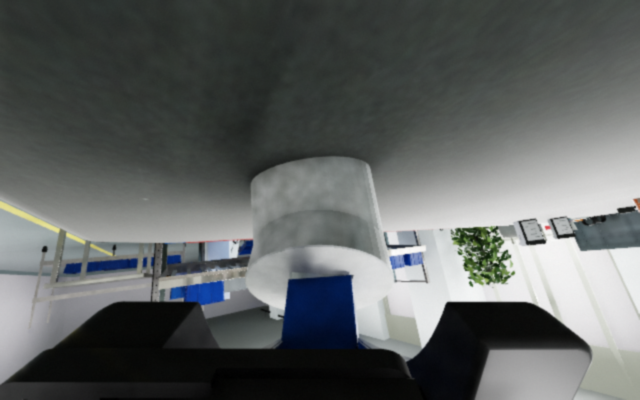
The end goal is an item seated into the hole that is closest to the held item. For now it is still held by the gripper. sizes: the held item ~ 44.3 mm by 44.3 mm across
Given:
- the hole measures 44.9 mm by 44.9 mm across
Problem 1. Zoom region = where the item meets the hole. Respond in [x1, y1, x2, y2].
[250, 250, 370, 370]
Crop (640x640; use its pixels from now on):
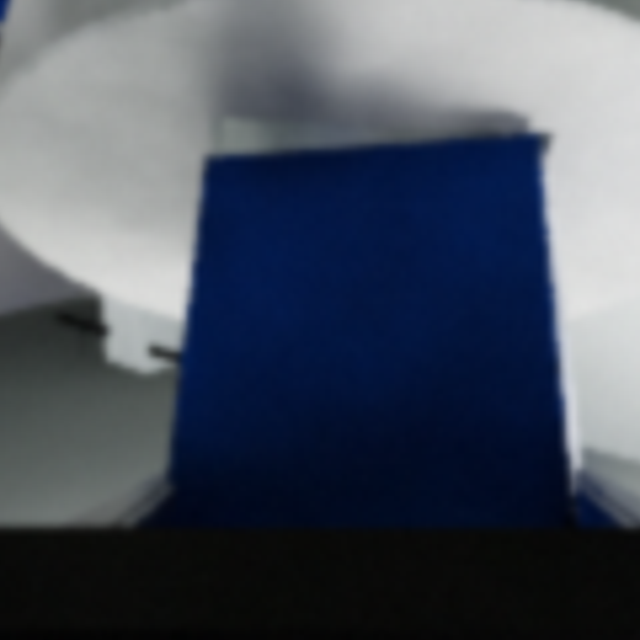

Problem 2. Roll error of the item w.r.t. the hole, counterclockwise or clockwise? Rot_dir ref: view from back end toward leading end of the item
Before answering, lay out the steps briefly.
Across its leading end, its midline runs from (244, 226) to (551, 207)
Matched to the hole, that would run from (239, 209) to (549, 223)
So it's rolled about 14° counterclockwise
Answer: Counterclockwise

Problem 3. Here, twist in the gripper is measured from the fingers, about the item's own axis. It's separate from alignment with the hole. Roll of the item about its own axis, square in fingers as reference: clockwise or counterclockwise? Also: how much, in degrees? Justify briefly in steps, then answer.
Across its leading end, its midline runs from (244, 226) to (551, 207)
Square in the fingers, that would run from (239, 214) to (551, 219)
So it's rolled about 10° counterclockwise
Answer: Counterclockwise, 10°
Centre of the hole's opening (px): (370, 203)
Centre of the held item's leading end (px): (395, 216)
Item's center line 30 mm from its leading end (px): (395, 456)
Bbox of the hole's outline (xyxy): [209, 118, 554, 272]
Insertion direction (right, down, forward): [0.00, -0.69, 0.72]
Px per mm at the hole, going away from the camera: 3.1
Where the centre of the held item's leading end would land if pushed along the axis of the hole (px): (395, 204)
